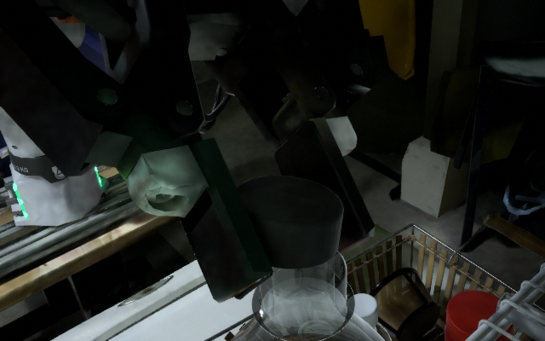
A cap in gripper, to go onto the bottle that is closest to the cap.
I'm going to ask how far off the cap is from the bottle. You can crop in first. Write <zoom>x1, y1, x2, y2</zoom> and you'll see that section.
<zoom>160, 131, 370, 341</zoom>
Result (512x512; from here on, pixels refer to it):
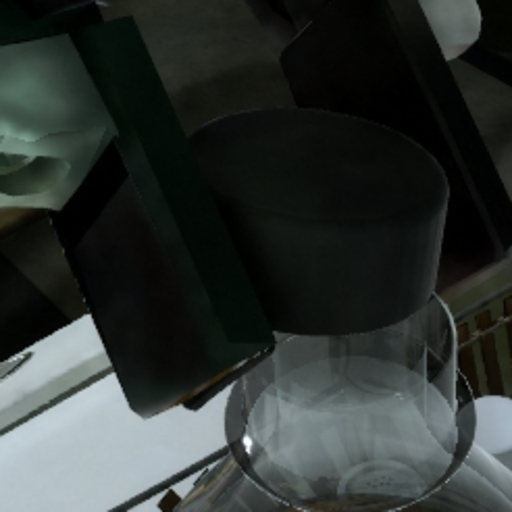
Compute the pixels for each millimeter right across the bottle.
9.0
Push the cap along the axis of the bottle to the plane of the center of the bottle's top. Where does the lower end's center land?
[304, 305]
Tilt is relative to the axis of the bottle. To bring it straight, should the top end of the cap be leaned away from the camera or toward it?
Lean it 10 degrees toward the camera.
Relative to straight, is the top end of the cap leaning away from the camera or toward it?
It leans 10 degrees away from the camera.
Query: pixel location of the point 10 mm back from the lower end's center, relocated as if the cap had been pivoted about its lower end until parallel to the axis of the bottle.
[294, 191]
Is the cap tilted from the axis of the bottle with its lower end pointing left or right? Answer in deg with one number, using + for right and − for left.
-11
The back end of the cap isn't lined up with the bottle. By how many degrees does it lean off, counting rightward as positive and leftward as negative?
+11°
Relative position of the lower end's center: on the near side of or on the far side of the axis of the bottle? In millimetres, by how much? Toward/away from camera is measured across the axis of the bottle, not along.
Far side, 4 mm
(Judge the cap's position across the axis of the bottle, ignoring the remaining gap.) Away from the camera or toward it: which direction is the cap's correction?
Toward the camera.
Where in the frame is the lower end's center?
[300, 262]
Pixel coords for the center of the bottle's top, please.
[343, 327]
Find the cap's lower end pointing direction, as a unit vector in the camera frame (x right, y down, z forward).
[-0.10, 0.91, 0.40]
